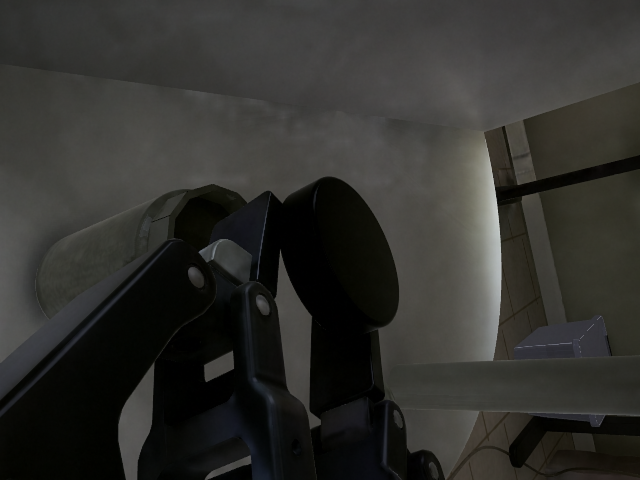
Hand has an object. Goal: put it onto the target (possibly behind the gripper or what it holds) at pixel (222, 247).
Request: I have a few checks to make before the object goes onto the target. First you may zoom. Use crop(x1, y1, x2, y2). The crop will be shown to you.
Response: crop(90, 130, 440, 480)
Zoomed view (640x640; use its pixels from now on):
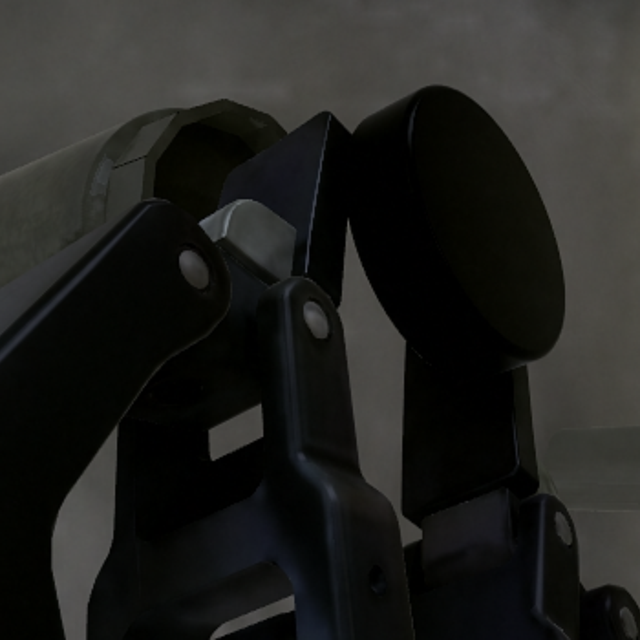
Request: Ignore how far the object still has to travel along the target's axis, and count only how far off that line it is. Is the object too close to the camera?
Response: No.
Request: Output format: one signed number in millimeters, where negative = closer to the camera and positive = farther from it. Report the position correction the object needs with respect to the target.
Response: -13.3
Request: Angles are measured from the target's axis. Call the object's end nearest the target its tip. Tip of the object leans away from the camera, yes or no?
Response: No
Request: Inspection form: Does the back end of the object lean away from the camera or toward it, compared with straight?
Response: The back end leans 12° away from the camera.
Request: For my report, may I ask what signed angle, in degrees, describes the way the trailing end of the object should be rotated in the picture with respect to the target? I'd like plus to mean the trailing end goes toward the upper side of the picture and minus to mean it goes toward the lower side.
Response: -10°
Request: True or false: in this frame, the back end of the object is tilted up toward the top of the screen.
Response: True
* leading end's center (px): (432,243)
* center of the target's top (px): (242,215)
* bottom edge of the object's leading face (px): (486,377)
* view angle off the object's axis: 62 degrees
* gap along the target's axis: 27.8 mm
